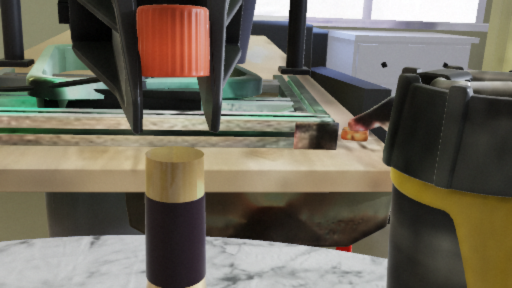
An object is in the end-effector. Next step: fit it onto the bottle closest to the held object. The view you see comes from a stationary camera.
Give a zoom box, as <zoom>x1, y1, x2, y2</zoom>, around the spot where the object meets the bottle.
<zoom>10, 0, 270, 260</zoom>
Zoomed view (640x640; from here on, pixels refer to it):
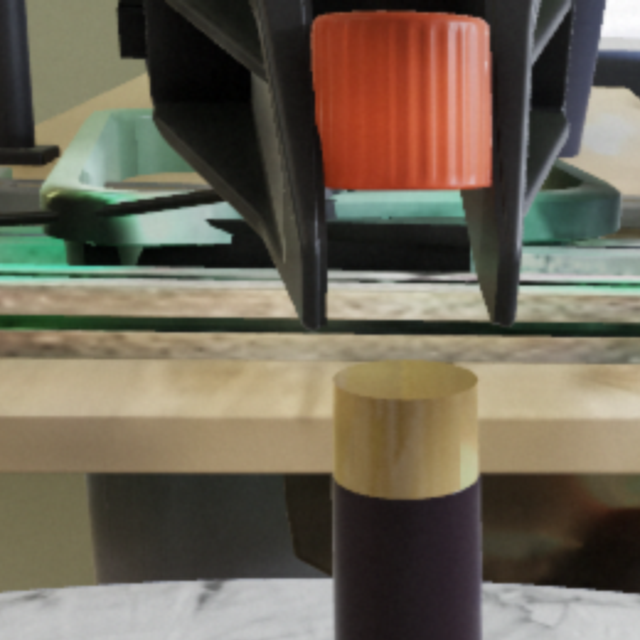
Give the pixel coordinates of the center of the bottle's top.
(405, 378)
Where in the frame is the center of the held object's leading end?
(404, 185)
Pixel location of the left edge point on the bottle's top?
(331, 378)
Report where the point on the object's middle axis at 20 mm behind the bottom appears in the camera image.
(401, 33)
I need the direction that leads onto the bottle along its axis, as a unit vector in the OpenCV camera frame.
[-0.04, 0.96, 0.26]
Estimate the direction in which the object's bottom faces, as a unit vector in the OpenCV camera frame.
[0.00, 0.98, 0.18]
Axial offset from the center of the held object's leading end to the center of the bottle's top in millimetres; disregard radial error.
27.7 mm
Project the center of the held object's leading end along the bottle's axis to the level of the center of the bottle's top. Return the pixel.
(405, 382)
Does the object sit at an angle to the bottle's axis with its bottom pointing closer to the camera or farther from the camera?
closer
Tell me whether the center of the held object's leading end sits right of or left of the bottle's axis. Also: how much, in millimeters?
left, 0.1 mm
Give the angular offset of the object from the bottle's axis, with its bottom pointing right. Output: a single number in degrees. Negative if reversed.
1
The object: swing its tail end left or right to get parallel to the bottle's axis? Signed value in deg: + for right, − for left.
1
